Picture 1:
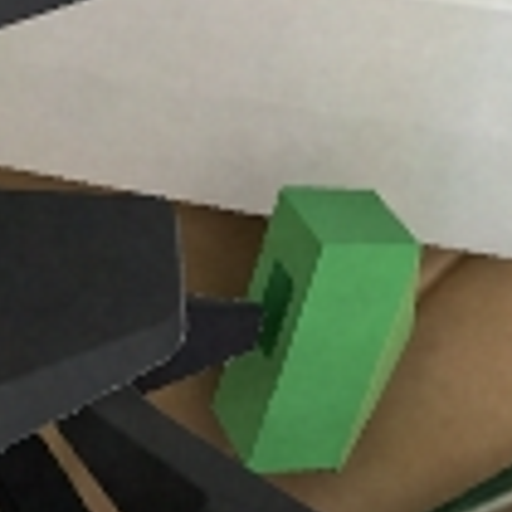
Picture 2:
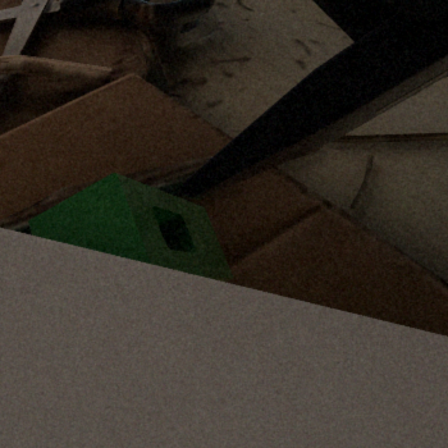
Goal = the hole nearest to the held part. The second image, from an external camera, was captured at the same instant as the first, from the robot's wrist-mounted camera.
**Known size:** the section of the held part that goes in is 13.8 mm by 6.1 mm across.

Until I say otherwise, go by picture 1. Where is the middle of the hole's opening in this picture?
(272, 309)

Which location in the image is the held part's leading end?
(259, 325)

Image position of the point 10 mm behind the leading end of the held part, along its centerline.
(204, 333)

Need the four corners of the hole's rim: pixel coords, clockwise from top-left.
(275, 255), (295, 283), (269, 363), (250, 334)

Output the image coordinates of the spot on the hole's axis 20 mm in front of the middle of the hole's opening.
(160, 310)

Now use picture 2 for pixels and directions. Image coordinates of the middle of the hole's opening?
(175, 230)

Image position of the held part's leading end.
(187, 194)

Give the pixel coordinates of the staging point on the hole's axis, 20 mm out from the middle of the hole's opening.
(281, 180)

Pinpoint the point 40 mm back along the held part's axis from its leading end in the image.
(413, 53)

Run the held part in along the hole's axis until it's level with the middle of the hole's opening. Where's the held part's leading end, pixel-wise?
(164, 205)

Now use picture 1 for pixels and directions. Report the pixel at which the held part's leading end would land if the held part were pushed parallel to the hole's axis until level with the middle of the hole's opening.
(284, 325)

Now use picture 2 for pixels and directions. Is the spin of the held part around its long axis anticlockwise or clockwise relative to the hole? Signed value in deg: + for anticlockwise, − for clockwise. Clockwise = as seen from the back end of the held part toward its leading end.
6

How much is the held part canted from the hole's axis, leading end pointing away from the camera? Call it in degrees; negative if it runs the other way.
-5

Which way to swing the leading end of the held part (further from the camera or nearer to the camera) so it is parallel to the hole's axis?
further

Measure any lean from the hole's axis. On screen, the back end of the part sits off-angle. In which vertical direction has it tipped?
Up

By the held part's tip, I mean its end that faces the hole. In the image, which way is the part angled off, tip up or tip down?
Tip down

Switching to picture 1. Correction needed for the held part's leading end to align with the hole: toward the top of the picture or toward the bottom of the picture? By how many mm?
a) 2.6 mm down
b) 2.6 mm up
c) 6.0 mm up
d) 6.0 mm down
b

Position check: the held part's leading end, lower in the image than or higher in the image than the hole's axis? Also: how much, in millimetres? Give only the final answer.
lower, 2.6 mm
